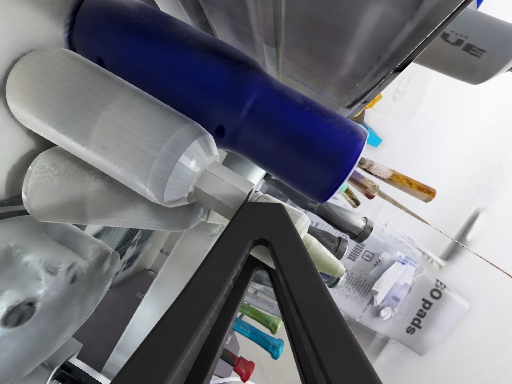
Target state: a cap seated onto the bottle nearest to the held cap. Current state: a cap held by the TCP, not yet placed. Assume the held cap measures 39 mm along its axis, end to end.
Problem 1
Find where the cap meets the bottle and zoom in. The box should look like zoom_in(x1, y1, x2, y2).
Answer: zoom_in(160, 160, 370, 370)
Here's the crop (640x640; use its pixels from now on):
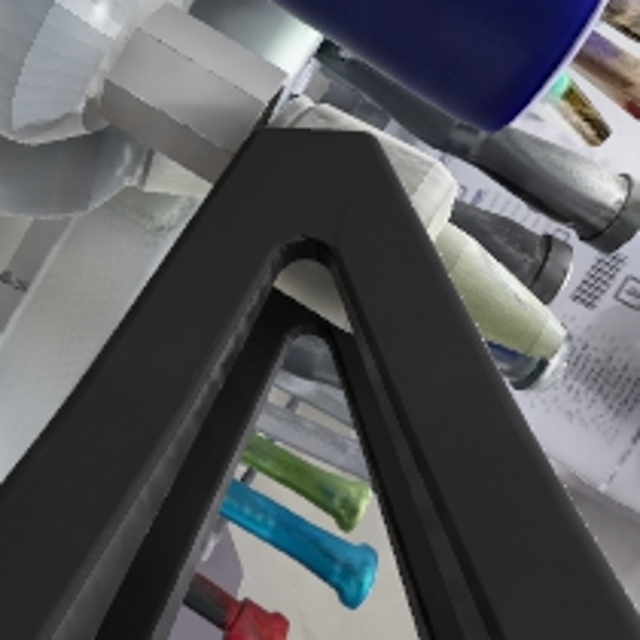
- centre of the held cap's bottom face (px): (268, 174)
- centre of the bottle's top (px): (256, 131)
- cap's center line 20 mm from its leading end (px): (407, 252)
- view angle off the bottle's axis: 85°
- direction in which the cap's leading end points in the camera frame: [-0.85, -0.43, 0.31]
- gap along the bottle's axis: 0.0041 m
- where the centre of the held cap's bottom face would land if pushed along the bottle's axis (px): (240, 158)
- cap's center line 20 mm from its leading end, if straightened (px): (402, 255)
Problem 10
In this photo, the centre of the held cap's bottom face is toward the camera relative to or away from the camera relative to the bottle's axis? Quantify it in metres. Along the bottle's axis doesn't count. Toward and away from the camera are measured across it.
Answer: Unclear from this view: somewhere between 0.0080 m toward and 0.0100 m away. A closer look or another angle would help.
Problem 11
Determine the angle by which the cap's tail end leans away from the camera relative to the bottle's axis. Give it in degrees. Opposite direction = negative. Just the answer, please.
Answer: -15
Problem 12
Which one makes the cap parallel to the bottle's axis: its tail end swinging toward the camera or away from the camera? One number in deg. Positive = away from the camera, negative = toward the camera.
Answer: 15
